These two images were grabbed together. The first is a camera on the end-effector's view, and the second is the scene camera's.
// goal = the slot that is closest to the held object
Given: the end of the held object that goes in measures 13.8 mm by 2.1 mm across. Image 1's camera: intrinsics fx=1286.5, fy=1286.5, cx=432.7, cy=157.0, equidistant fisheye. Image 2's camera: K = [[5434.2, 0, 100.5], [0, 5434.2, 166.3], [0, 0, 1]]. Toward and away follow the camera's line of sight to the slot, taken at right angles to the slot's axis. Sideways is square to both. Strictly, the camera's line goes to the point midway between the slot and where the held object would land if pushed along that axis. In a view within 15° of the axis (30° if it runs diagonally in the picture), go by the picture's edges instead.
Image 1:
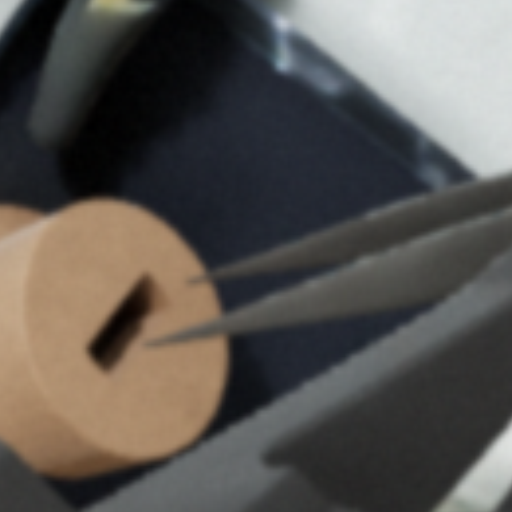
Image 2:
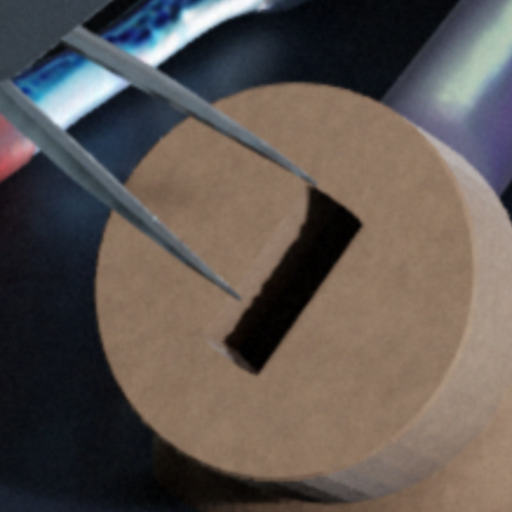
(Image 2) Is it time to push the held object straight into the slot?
Not yet. Swing the held object's rear end 3 deg down in the image and 3 deg toward the camera, pivoting on its leading end. Roll it 3 deg clockwise, as seen from its rear end. Shift the held object 3 mm down in the image and 2 mm away from the camera. Then guide it straight in.
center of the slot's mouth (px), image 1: (131, 326)
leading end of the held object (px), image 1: (165, 313)
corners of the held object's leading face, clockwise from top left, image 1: (186, 280), (189, 283), (144, 349), (141, 345)
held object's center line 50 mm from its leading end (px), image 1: (452, 240)
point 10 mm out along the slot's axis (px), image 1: (174, 310)
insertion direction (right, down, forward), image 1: [-0.78, 0.32, 0.54]
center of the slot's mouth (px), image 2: (282, 280)
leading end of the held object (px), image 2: (277, 241)
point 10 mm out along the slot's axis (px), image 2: (250, 263)
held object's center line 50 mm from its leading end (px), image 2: (95, 108)
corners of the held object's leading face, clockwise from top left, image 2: (313, 180), (319, 184), (241, 302), (235, 298)
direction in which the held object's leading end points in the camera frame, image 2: [0.35, 0.25, 0.90]
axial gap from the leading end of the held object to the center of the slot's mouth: 12 mm
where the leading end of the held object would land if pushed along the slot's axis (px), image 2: (314, 261)
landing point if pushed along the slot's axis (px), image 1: (113, 332)
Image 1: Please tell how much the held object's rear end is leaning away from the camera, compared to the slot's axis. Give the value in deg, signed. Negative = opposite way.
-1
